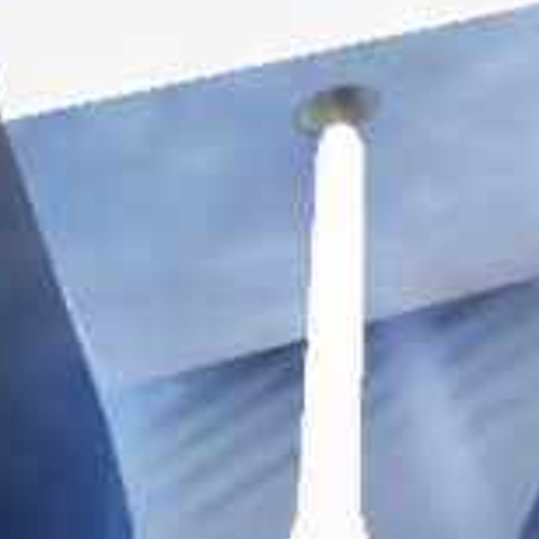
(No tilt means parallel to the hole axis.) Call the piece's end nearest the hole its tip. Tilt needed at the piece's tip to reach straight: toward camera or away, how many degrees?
Toward, 4°

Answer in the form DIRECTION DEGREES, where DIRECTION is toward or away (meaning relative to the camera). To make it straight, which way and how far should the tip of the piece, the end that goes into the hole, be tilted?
toward 4

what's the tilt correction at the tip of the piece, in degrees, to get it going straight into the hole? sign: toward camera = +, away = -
+4°

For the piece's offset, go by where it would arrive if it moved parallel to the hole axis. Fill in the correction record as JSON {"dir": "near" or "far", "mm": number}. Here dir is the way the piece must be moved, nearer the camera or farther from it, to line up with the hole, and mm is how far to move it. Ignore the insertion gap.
{"dir": "near", "mm": 3.5}

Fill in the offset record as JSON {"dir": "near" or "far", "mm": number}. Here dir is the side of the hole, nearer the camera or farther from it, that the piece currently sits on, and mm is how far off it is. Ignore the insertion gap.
{"dir": "far", "mm": 3.5}

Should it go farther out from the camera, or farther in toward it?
Farther in toward the camera, 3.5 mm.

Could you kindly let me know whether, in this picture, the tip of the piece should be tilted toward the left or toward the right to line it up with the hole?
The tip should be tilted toward the left.
